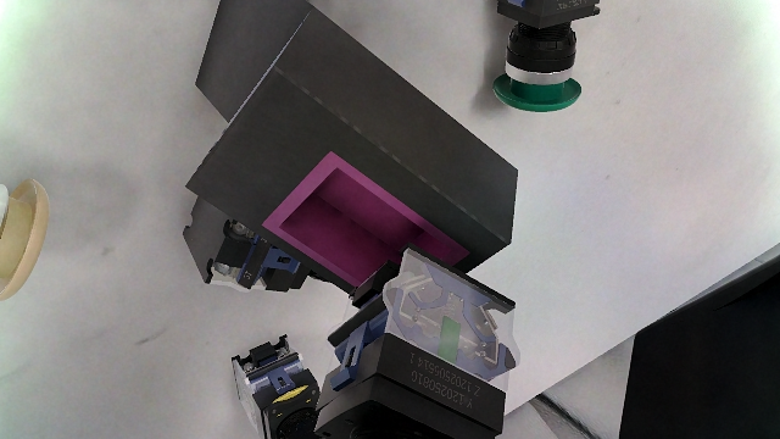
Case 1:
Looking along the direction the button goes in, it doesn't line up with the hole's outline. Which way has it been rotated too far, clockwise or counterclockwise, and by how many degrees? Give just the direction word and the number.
counterclockwise 4
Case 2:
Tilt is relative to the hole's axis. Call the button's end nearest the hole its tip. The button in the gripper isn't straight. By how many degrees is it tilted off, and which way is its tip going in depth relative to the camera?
6°, tip toward the camera
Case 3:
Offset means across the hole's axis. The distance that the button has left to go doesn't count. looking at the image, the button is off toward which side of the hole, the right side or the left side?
the right side
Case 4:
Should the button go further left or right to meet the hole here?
left
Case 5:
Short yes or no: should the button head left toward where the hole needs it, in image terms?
Yes
